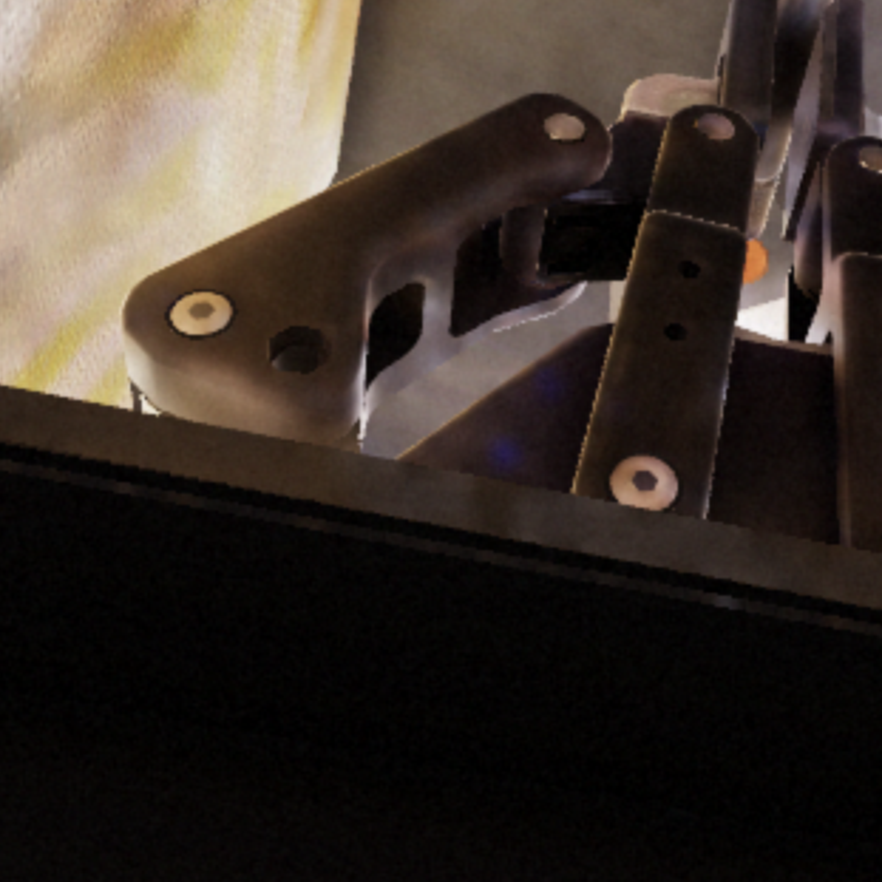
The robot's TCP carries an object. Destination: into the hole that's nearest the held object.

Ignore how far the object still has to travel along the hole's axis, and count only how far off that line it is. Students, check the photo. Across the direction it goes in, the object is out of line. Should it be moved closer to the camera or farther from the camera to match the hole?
Closer
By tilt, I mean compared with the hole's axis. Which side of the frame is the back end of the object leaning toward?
Right
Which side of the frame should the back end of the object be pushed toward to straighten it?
Left
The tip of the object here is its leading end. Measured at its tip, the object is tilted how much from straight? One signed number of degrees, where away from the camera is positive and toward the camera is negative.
-2.9°
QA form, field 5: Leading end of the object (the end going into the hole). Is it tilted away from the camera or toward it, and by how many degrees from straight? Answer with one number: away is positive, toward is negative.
-2.9°
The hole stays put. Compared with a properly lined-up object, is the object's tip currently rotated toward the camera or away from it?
The tip is rotated 2.9° toward the camera.
